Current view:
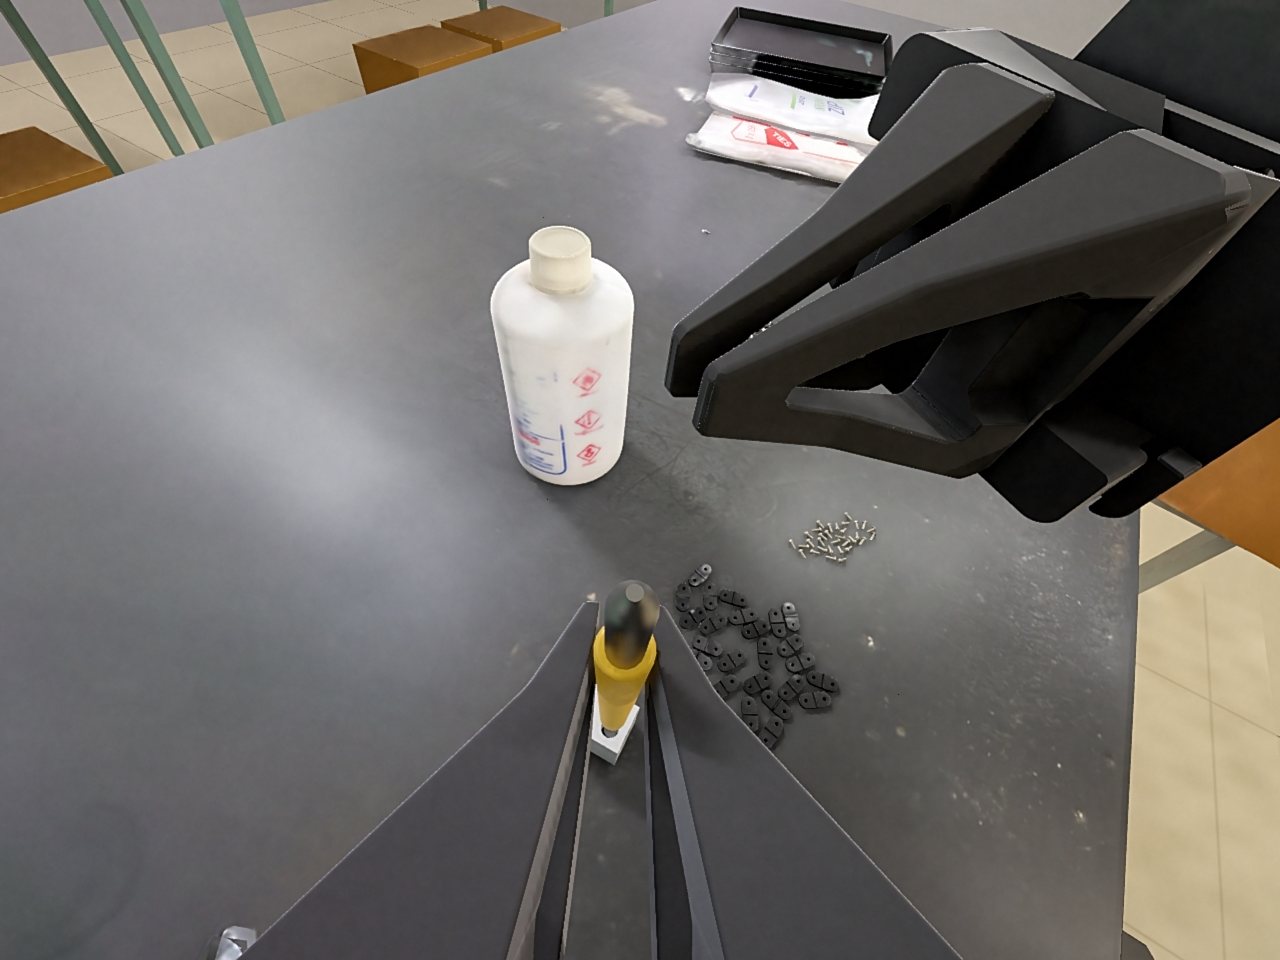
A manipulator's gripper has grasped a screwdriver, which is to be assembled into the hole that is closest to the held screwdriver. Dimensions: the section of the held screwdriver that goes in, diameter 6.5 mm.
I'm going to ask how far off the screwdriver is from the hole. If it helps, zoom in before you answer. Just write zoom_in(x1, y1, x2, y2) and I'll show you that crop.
zoom_in(560, 700, 660, 800)
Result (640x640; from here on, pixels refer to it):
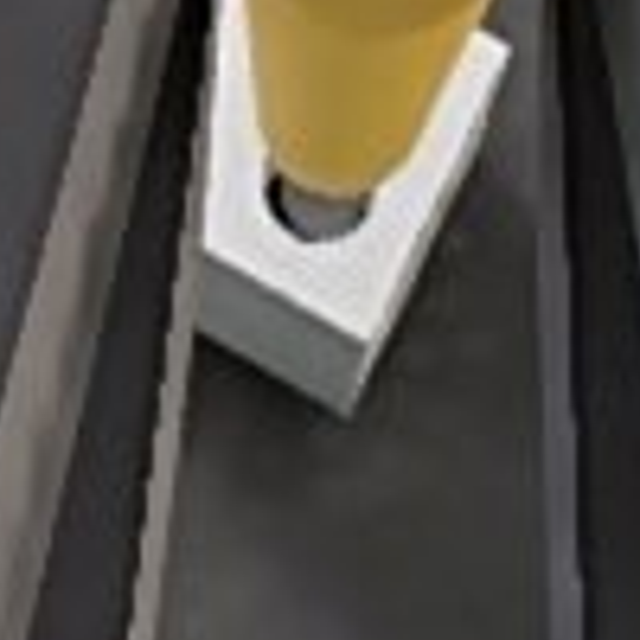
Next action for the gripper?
Tilt the screwdriver's top 8° toward the top of the picture, pivoting on its bottom. Shift the screwdriver 0.66 cm toward the top of the picture. Then push it straight in.
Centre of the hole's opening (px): (320, 179)
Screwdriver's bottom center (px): (324, 197)
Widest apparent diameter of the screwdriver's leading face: 89 px
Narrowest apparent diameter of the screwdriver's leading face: 79 px
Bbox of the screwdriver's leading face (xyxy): [284, 153, 364, 241]
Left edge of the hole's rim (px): (259, 178)
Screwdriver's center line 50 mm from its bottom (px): (332, 154)
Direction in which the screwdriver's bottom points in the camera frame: [-0.06, 0.48, 0.88]
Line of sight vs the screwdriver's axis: 3°
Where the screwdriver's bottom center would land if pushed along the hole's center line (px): (312, 260)
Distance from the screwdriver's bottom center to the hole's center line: 0.66 cm
